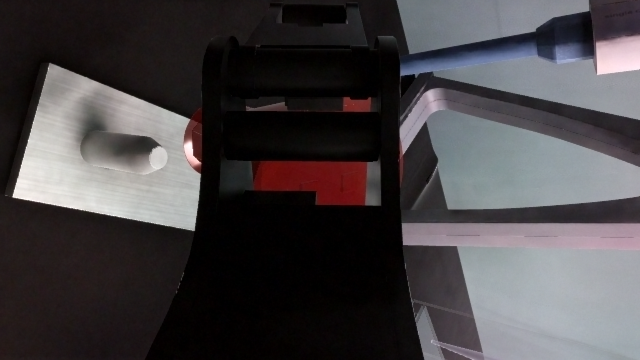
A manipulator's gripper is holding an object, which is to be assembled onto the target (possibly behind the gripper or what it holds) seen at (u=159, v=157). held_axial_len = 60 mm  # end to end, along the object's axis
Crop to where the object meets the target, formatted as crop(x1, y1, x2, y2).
crop(120, 40, 270, 190)
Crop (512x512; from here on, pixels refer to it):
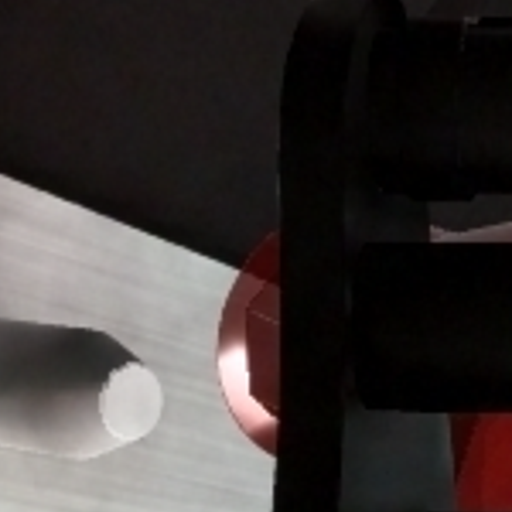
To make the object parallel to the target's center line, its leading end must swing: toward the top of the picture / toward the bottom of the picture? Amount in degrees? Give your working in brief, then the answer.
Leading end at [339, 338]
10 mm back along its center line: [392, 361]
If it were straight, that would be at [414, 347]
The difference has a component of 17.5 px toward the bottom of the picture
At about 10.49 px/mm, that's 17.5 / 10.49 = 1.7 mm
Its tail end leans asin(1.7 / 10) = 10° that way, so its leading end points toward the top of the picture
Answer: 10° down
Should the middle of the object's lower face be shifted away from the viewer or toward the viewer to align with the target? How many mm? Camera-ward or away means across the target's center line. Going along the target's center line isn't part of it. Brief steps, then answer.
Leading end at [339, 338], target at [133, 401]
Gap along the axis ≈ 24.9 mm
Pushed straight on, it lands at [172, 319]
Its miss has a component of 28.4 px away from the viewer
Scale that way ≈ 7.58 px/mm
Offset = 28.4 / 7.58 = 3.7 mm
Answer: 3.7 mm toward
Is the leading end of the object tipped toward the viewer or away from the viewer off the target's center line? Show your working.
If it were straight, the object would be seen about 45° from end-on
It's seen about 33° from end-on
Its tail end leans 45 - 33 = 12° toward the viewer, so its leading end points away from the viewer
Answer: Away
